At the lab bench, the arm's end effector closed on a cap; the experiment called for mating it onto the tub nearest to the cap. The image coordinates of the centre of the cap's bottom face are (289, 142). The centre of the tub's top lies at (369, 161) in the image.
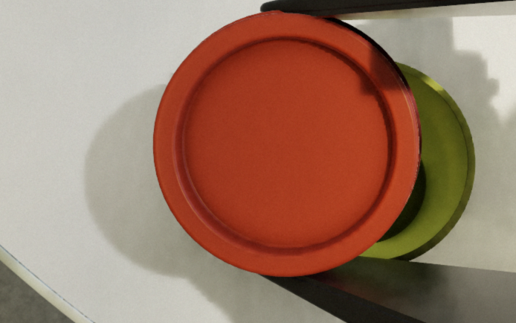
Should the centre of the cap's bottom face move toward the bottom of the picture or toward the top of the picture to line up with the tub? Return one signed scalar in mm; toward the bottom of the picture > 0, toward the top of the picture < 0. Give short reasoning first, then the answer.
Lower end at (289, 142), tub at (369, 161)
Gap along the axis ≈ 23.9 mm
Pushed straight on, it lands at (296, 158)
Its miss has a component of 2.6 px toward the top of the picture
Scale that way ≈ 3.97 px/mm
Offset = 2.6 / 3.97 = 0.7 mm
=> 0.7

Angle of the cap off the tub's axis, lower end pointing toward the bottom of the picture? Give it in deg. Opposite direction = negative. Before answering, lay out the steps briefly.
Lower end at (289, 142)
10 mm back along its center line: (285, 146)
If it were straight, that would be at (286, 134)
The difference has a component of 11.9 px toward the bottom of the picture
At about 4.68 px/mm, that's 11.9 / 4.68 = 2.5 mm
Its rear end leans asin(2.5 / 10) = 14° that way, so its lower end points toward the top of the picture
=> -14

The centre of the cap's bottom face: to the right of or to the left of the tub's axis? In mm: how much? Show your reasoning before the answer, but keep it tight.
Lower end at (289, 142), tub at (369, 161)
Gap along the axis ≈ 23.9 mm
Pushed straight on, it lands at (296, 158)
Its miss has a component of 72.9 px to the left
Scale that way ≈ 4.01 px/mm
Offset = 72.9 / 4.01 = 18.2 mm
=> Left, 18.2 mm

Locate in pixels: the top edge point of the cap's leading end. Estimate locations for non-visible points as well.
(289, 9)

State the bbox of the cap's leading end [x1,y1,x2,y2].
[157, 10, 421, 271]

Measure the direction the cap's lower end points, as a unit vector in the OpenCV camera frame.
[-0.01, -0.07, 1.00]

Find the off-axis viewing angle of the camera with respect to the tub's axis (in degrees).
8°
